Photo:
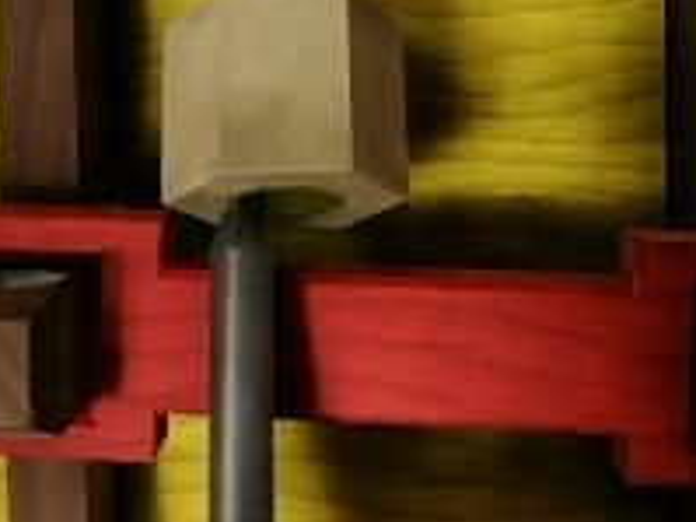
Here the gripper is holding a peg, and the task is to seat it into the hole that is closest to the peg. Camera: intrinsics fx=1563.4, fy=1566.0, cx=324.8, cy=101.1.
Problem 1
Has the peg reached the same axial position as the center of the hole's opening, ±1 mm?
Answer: yes
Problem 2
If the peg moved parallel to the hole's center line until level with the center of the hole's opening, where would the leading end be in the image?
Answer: (240, 208)
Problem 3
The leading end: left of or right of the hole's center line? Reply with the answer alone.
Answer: left
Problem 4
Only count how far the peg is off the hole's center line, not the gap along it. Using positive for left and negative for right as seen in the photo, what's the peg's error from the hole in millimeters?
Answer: +5.1 mm
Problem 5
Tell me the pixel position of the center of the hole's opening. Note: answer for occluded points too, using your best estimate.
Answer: (286, 202)
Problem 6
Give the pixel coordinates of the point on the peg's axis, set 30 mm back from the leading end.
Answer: (241, 483)
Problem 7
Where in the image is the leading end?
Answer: (240, 211)
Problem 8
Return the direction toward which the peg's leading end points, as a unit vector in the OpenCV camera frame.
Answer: [-0.02, -0.94, 0.34]
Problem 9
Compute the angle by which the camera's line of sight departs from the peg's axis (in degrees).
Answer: 74 degrees
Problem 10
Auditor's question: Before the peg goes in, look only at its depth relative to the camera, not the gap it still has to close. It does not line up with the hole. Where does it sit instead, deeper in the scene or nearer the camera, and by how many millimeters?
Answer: Deeper in the scene, 2.4 mm
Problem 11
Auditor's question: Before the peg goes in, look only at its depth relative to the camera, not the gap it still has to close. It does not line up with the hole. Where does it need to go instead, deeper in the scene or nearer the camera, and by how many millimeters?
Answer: Nearer the camera, 2.4 mm
